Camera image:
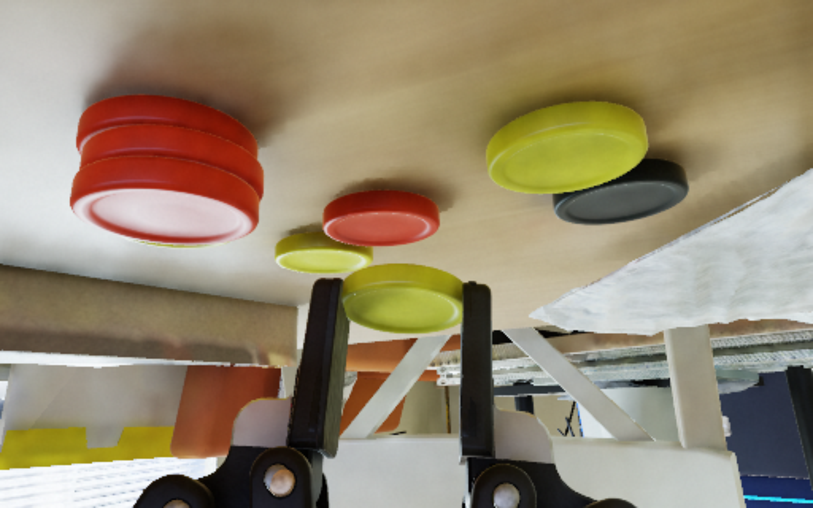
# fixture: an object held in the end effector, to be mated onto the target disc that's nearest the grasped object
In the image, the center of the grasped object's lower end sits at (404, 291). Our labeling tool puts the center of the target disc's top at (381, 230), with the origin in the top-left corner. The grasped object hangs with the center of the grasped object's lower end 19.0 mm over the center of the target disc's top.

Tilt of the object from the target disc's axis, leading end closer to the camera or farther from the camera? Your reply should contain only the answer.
Farther

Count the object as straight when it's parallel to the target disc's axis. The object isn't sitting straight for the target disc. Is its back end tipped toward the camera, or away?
Toward

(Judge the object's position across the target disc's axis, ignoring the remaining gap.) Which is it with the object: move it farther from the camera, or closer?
Move it farther from the camera, 9.2 mm.

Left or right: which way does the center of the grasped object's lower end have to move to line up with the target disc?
Left
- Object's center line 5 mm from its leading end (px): (403, 310)
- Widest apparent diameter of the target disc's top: 117 px
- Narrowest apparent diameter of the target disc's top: 38 px
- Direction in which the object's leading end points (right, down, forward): [0.04, -0.88, 0.47]
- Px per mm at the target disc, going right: 3.7
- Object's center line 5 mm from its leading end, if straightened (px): (405, 311)
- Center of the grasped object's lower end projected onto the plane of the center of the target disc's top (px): (401, 218)
